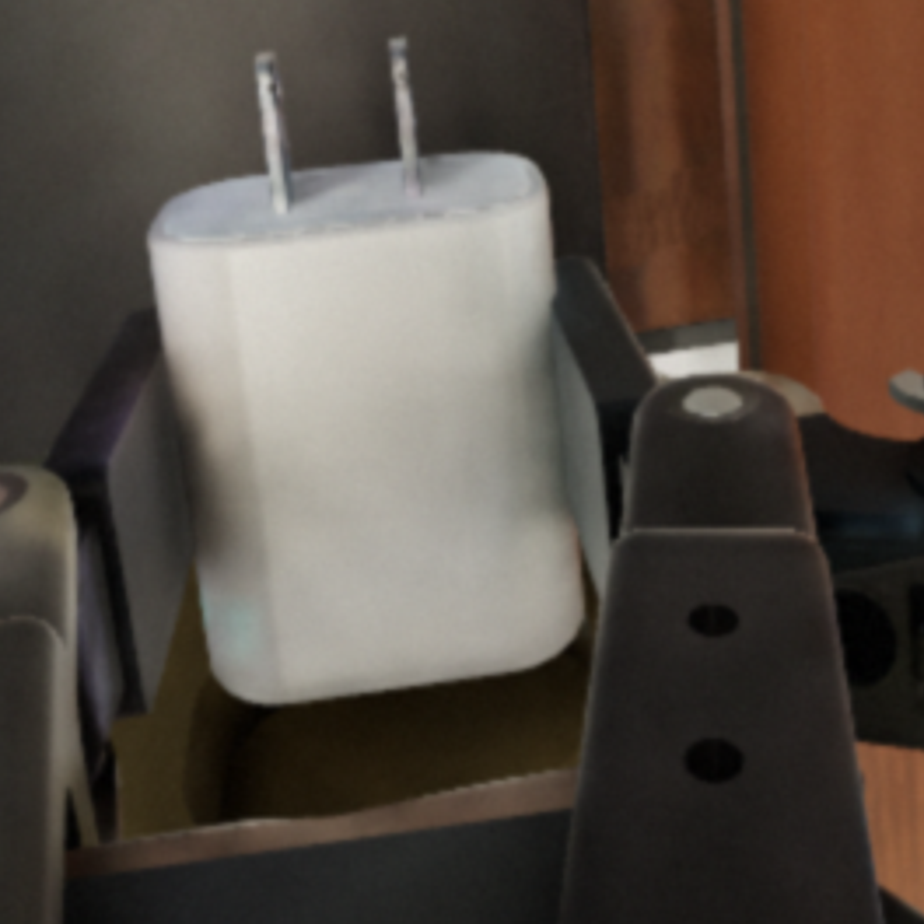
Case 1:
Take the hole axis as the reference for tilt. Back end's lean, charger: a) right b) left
a
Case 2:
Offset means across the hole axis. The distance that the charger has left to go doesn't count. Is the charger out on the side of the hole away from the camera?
Yes
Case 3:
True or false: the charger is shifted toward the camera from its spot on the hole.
False
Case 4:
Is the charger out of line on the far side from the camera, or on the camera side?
On the far side from the camera, 5 mm.
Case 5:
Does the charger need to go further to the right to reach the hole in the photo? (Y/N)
N
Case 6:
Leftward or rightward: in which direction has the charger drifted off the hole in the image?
Rightward
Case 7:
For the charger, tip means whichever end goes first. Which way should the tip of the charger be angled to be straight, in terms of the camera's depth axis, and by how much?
Away from the camera, 8°
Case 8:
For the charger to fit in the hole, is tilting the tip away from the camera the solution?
Yes
